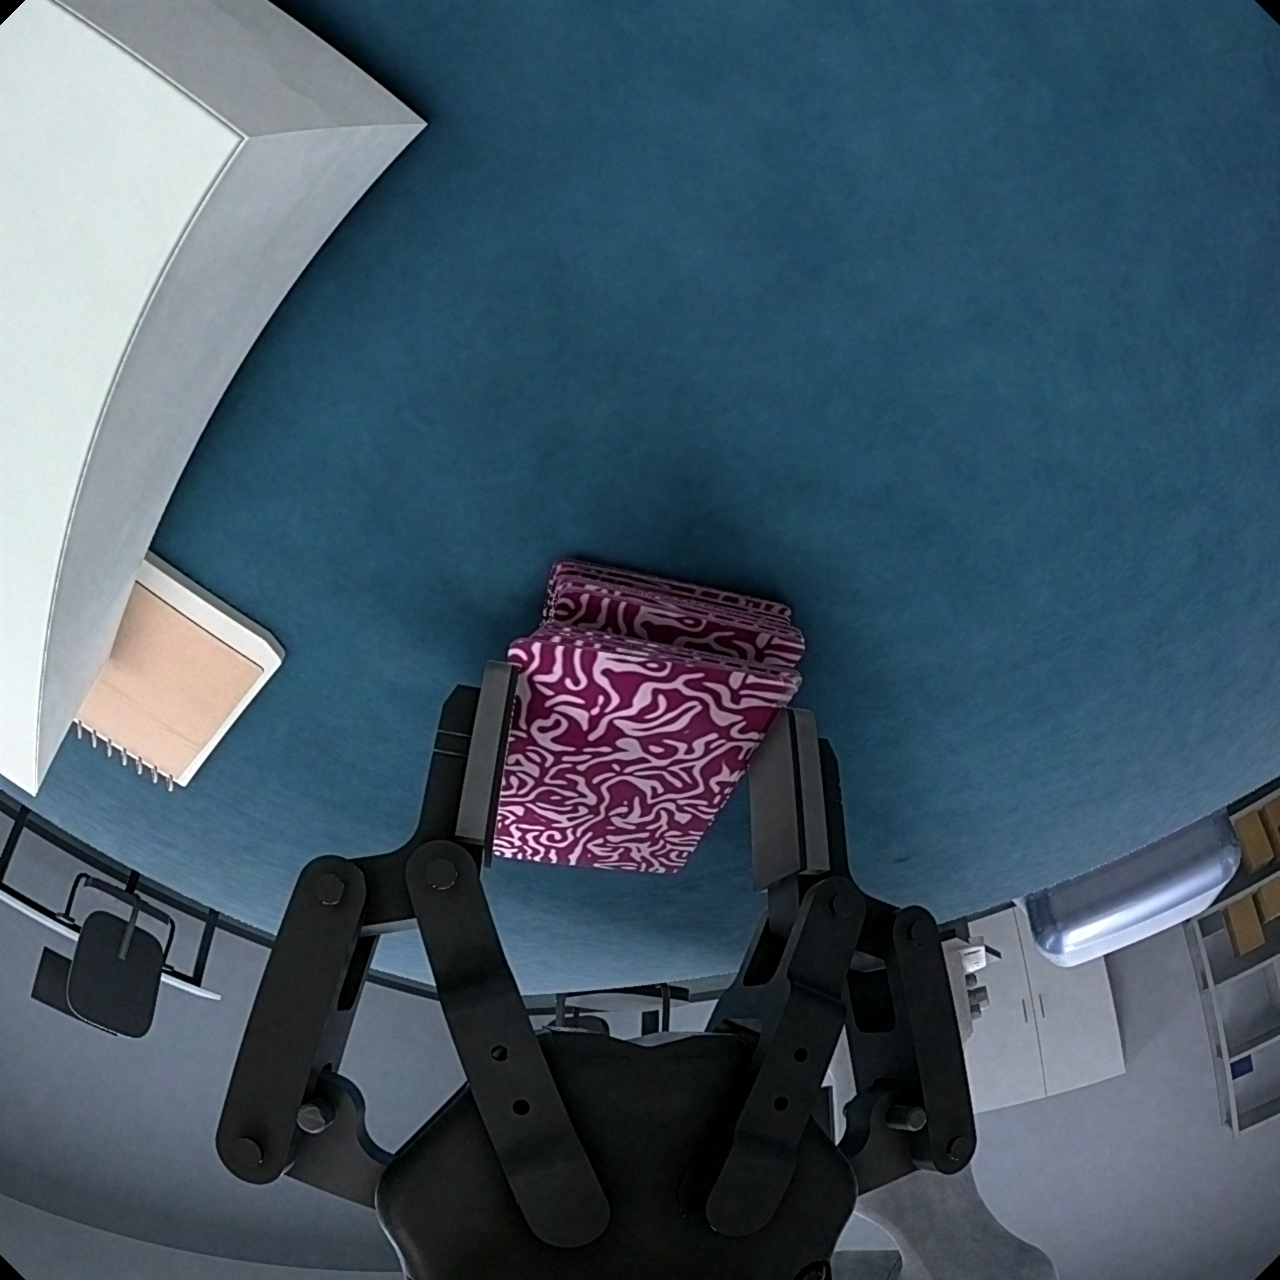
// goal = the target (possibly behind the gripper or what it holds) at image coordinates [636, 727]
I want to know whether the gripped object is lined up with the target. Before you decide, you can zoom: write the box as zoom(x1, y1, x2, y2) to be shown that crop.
zoom(470, 410, 970, 910)
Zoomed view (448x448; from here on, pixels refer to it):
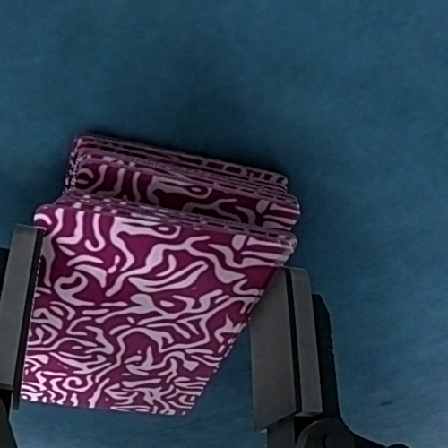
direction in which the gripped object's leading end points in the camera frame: [-0.02, -0.66, 0.75]

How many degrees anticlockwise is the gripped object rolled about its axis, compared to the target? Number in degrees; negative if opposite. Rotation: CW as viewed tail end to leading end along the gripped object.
1

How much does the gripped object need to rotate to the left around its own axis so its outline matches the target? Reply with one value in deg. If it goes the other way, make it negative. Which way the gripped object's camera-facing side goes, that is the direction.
-1
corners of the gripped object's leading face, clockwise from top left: (58, 187), (301, 233), (188, 407), (21, 386)

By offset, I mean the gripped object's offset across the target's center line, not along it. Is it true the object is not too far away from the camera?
Yes
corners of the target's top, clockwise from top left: (79, 158), (306, 209), (191, 360), (35, 335)
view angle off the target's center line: 56°
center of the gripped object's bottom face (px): (138, 325)
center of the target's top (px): (148, 284)
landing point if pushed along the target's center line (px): (140, 281)

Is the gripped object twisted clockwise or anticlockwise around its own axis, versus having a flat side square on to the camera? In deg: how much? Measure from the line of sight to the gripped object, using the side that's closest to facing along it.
clockwise, 15°

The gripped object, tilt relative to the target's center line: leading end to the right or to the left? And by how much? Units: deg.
left, 2°

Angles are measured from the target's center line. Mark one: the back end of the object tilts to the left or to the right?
right

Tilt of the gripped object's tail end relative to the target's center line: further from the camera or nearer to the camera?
nearer
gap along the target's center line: 14.7 mm
